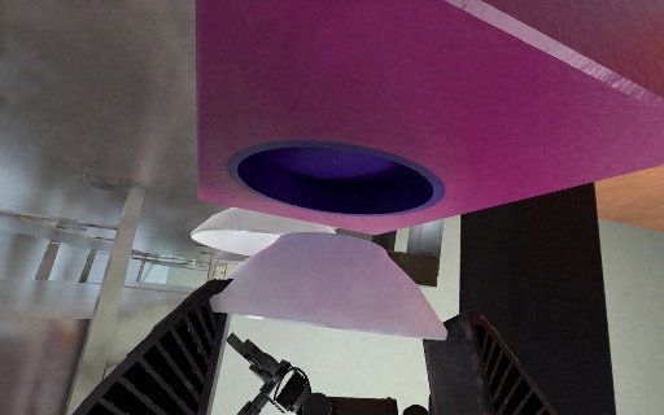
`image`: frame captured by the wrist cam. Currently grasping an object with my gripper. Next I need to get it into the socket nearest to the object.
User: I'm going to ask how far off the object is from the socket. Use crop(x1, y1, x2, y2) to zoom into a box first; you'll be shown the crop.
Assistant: crop(210, 40, 560, 390)
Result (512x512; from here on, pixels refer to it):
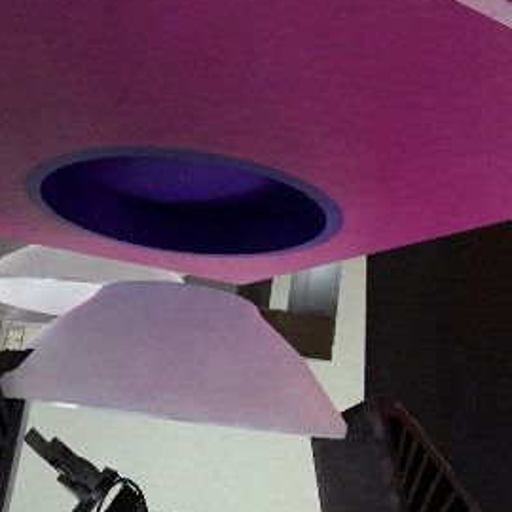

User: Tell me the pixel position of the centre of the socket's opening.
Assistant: [181, 218]

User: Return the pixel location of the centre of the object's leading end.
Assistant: [177, 304]

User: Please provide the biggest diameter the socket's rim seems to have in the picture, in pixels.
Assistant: 288 px

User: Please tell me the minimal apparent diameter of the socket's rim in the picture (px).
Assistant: 93 px

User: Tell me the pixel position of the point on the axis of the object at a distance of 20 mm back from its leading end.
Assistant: [166, 397]

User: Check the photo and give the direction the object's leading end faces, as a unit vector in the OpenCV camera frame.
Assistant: [0.11, -0.93, 0.35]

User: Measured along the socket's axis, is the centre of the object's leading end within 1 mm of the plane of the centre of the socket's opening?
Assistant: No

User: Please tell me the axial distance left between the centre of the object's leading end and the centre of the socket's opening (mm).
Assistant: 19.2 mm

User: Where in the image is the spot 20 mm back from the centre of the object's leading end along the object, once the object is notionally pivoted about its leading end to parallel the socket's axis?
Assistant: [166, 397]

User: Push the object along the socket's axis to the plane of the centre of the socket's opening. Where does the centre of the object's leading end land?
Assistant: [186, 222]

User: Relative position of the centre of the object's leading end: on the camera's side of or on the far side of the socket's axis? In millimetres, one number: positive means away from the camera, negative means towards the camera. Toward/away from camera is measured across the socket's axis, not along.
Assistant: +2.9

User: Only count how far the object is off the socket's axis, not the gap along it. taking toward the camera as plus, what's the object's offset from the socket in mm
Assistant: -2.9 mm

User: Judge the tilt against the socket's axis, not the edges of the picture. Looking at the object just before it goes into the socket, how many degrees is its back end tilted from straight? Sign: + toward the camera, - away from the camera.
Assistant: +6°

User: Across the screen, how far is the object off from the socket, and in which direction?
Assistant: 1.3 mm to the right

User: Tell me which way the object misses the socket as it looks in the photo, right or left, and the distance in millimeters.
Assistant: Right, 1.3 millimeters

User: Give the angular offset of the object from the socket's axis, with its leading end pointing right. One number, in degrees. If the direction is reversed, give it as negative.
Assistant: 0
